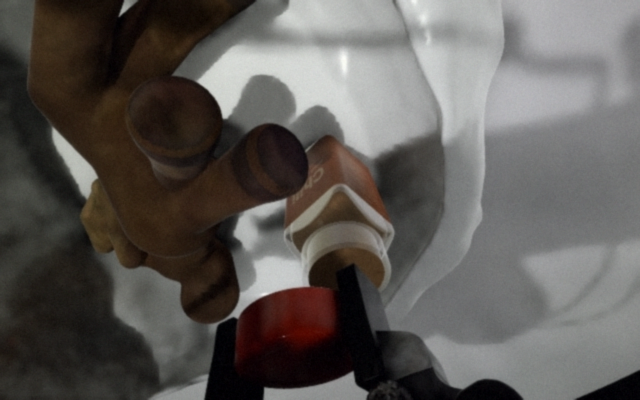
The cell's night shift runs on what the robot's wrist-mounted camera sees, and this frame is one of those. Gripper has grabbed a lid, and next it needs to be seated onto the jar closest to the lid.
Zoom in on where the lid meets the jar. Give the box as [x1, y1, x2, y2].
[130, 70, 460, 400]
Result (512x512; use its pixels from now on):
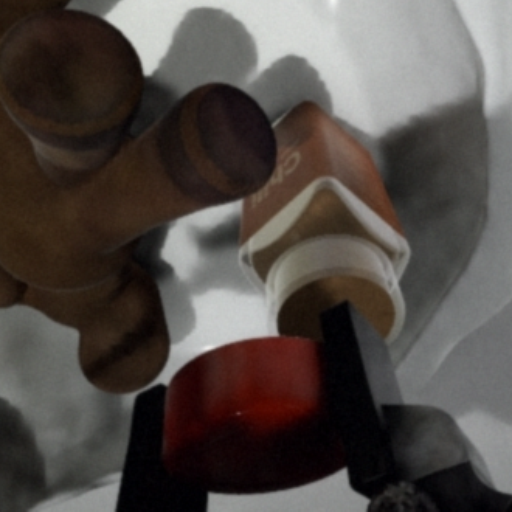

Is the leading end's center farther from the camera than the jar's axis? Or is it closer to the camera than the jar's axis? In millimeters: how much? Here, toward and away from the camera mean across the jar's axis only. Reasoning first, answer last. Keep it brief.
Leading end at [263, 389], jar at [336, 322]
Gap along the axis ≈ 21.0 mm
Pushed straight on, it lands at [263, 323]
Its miss has a component of 4.7 px closer to the camera
Scale that way ≈ 2.64 px/mm
Offset = 4.7 / 2.64 = 1.8 mm
=> closer, 1.8 mm

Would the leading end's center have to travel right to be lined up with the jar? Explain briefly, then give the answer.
Leading end at [263, 389], jar at [336, 322]
Gap along the axis ≈ 21.0 mm
Pushed straight on, it lands at [263, 323]
Its miss has a component of 72.6 px left
Scale that way ≈ 3.69 px/mm
Offset = 72.6 / 3.69 = 19.7 mm
=> yes

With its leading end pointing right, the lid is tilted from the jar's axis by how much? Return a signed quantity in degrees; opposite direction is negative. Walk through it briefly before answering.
Leading end at [263, 389]
10 mm back along its center line: [266, 433]
If it were straight, that would be at [262, 429]
The difference has a component of 3.0 px right
At about 4.62 px/mm, that's 3.0 / 4.62 = 0.6 mm
Its tail end leans asin(0.6 / 10) = 3° that way, so its leading end points left
=> -3

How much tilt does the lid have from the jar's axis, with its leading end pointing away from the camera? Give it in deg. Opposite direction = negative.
-10

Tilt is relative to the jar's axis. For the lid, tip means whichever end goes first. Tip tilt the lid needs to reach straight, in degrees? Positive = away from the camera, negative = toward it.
+10°

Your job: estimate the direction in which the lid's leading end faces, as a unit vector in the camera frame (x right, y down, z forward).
[-0.12, -0.66, 0.74]
